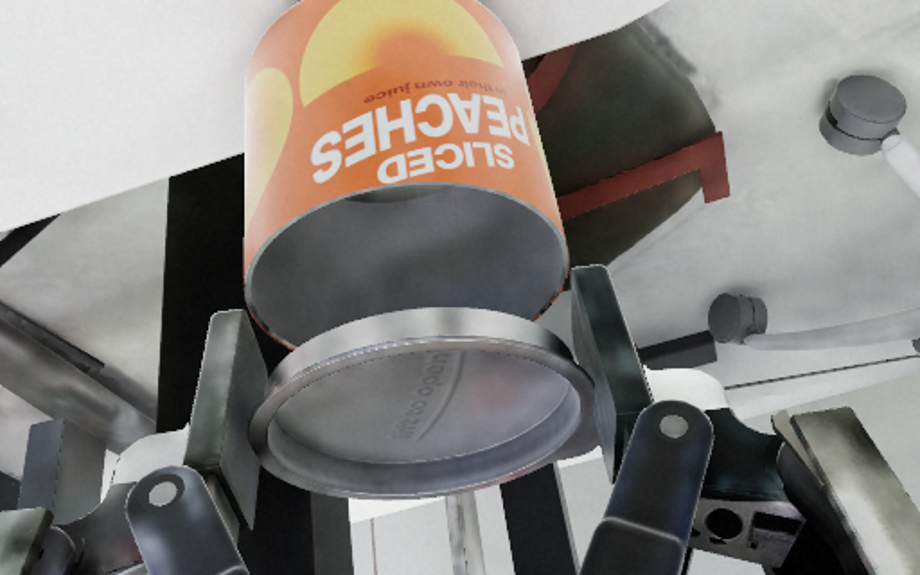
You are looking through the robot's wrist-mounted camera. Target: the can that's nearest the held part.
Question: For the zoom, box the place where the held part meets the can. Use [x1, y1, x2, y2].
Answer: [160, 25, 710, 575]
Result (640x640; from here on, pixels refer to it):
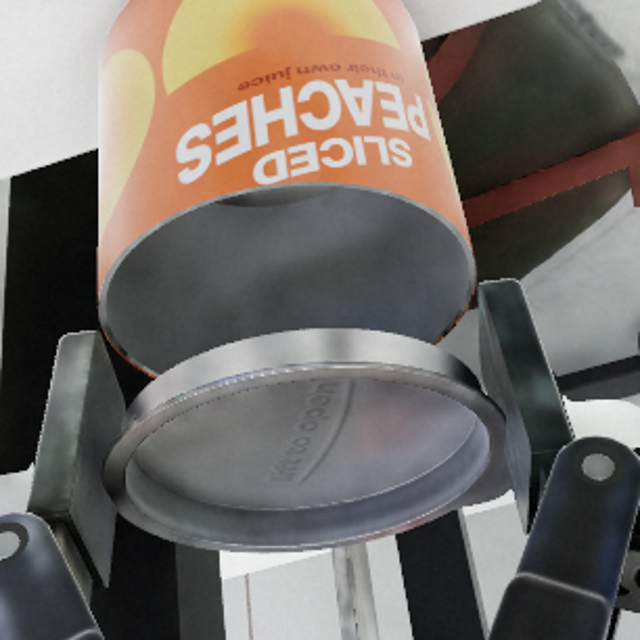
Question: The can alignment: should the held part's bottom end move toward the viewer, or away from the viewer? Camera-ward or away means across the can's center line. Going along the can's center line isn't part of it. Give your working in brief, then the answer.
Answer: Leading end at x=305, y=430, can at x=291, y=303
Gap along the axis ≈ 19.6 mm
Pushed straight in, it lands at x=293, y=332
Its miss has a component of 28.4 px away from the viewer
Scale that way ≈ 3.17 px/mm
Offset = 28.4 / 3.17 = 9.0 mm
Answer: Toward
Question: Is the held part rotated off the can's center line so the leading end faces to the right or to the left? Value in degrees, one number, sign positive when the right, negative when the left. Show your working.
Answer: Leading end at x=305, y=430
10 mm back along its center line: x=311, y=485
If it were straight, that would be at x=312, y=485
The difference has a component of 0.8 px to the left
At about 6.22 px/mm, that's 0.8 / 6.22 = 0.1 mm
Its rear end leans asin(0.1 / 10) = 1° that way, so its leading end points to the right
Answer: 1
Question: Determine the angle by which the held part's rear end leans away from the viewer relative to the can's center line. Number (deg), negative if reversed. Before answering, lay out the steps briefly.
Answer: If it were straight, the held part would be seen about 63° from end-on
It's seen about 62° from end-on
Its rear end leans 63 - 62 = 1° toward the viewer, so its leading end points away from the viewer
Answer: -1
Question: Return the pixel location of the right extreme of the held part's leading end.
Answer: x=483, y=409
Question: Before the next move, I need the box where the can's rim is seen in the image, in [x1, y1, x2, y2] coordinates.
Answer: [105, 183, 465, 394]
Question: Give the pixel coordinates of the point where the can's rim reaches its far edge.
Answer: x=302, y=392
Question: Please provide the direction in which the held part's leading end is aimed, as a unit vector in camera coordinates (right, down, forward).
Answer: [-0.12, -0.81, 0.57]
